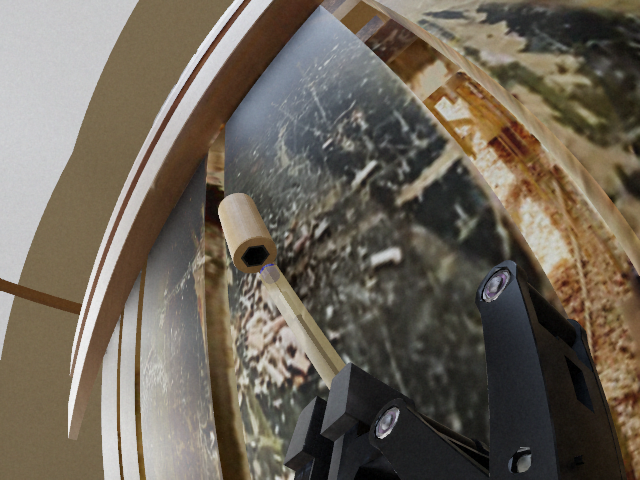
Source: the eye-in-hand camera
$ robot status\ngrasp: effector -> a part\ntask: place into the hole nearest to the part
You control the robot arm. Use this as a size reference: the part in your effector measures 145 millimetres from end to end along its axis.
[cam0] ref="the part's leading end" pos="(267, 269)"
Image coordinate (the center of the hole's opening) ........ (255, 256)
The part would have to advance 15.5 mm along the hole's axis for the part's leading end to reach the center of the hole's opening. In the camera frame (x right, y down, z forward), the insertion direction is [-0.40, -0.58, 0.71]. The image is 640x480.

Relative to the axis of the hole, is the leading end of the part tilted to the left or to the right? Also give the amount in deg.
6° left
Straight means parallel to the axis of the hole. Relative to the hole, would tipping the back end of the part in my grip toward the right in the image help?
No
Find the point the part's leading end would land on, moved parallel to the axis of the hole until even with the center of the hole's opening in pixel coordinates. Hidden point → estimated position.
(255, 242)
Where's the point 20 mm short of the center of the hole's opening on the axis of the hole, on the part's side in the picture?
(270, 293)
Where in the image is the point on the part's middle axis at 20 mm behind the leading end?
(294, 312)
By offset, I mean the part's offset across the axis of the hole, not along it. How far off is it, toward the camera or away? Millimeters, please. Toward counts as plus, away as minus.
+6.1 mm
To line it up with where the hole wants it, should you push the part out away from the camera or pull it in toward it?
Push out
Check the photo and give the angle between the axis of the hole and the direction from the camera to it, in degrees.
42
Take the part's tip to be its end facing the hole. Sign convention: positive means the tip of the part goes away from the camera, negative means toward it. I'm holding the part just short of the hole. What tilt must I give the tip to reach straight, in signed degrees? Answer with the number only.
3
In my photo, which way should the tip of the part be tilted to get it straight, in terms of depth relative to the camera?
Away from the camera
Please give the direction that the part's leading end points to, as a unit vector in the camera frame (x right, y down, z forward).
[-0.50, -0.57, 0.66]
